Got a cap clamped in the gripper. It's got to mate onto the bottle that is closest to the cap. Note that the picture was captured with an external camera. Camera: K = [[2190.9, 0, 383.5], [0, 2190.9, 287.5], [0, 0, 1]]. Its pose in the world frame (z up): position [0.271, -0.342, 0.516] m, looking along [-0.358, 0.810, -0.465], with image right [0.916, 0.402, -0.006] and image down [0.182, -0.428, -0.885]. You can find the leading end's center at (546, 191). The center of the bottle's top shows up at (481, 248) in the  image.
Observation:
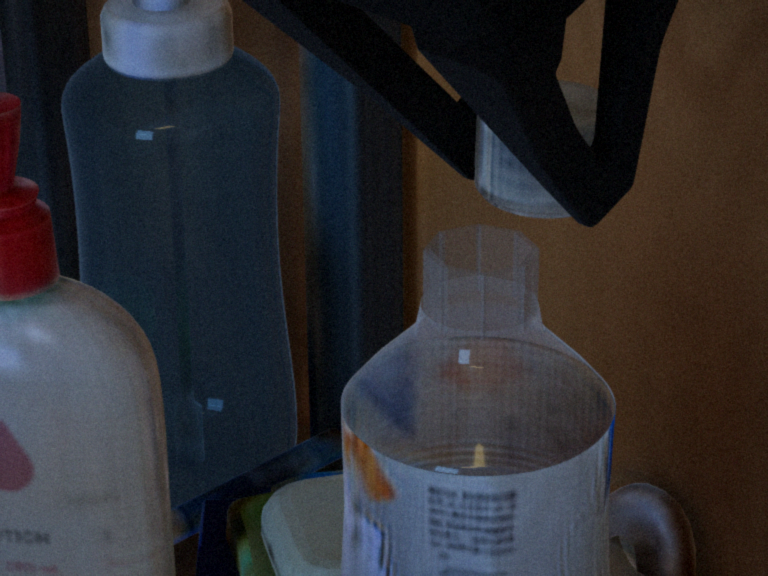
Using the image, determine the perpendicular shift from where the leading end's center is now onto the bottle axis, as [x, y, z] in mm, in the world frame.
[-13.4, -1.6, 0.0]
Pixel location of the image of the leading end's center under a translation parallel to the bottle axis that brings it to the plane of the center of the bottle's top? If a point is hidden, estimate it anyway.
(544, 257)
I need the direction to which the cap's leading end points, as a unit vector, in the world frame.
[0.00, 0.00, -1.00]
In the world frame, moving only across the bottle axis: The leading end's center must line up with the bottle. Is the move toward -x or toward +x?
-x
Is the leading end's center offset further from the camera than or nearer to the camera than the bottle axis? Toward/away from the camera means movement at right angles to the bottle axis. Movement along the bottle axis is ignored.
nearer
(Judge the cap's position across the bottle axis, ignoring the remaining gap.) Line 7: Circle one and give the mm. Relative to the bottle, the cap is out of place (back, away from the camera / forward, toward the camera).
Forward, toward the camera, 3.1 mm
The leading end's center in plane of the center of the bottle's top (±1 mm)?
no
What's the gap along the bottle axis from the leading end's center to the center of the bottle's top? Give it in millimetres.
15.0 mm
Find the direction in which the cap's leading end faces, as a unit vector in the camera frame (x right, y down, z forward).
[0.01, 0.88, 0.47]
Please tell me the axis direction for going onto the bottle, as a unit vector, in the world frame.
[0.00, 0.00, -1.00]
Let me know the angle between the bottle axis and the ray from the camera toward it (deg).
63
